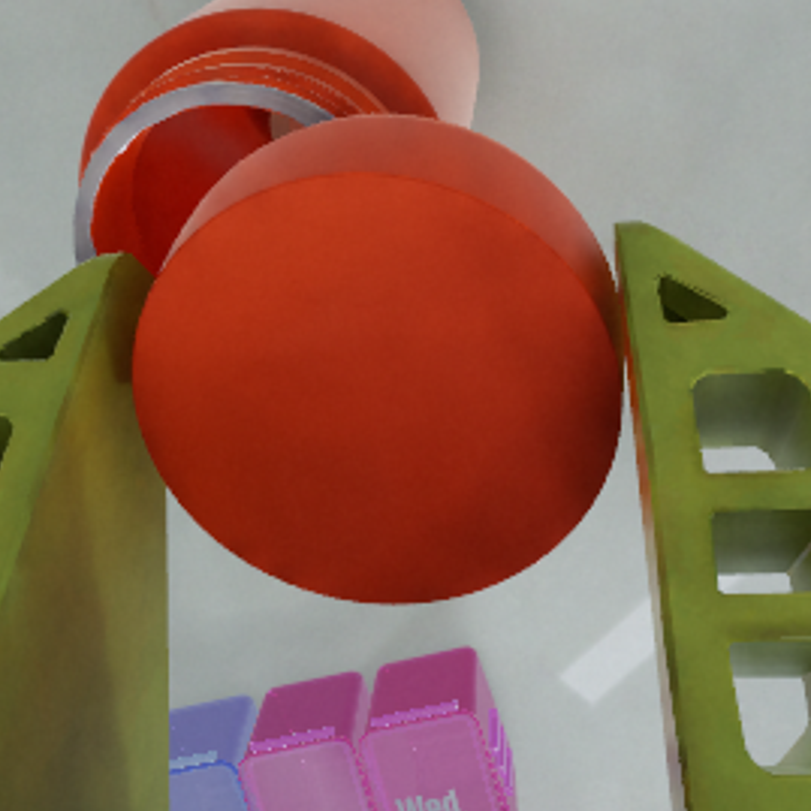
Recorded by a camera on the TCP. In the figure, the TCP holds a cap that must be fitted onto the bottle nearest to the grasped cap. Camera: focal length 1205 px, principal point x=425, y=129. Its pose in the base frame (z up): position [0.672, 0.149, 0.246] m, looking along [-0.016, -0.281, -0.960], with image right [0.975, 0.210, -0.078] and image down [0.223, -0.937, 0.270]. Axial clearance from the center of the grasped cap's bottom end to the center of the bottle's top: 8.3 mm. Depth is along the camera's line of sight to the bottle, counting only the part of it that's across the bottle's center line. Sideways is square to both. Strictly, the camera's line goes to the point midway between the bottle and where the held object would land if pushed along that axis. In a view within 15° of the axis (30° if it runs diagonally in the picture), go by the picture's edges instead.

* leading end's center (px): x=394, y=318
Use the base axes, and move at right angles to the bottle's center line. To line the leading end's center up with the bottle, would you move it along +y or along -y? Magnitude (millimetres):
+y, 0.5 mm
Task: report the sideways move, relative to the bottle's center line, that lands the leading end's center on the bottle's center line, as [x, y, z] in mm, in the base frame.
[-20.9, 0.5, 0.0]
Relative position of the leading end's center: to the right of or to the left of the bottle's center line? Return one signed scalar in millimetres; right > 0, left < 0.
20.6
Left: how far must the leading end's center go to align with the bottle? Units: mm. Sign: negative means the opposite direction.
20.6
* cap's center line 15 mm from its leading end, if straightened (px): x=379, y=378
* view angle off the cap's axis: 29 degrees
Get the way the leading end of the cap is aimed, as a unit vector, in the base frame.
[0.01, 0.06, -1.00]
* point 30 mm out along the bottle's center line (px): x=167, y=358
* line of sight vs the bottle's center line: 25 degrees
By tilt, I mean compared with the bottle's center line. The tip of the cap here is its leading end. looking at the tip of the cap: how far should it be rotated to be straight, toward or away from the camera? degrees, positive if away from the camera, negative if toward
+4°
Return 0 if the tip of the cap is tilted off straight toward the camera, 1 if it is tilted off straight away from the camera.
0
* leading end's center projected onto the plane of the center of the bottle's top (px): x=401, y=289
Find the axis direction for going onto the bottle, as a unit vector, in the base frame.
[0.00, 0.00, -1.00]
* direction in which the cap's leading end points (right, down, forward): [0.10, -0.33, 0.94]
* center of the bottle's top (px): x=236, y=248
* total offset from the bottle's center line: 20.9 mm
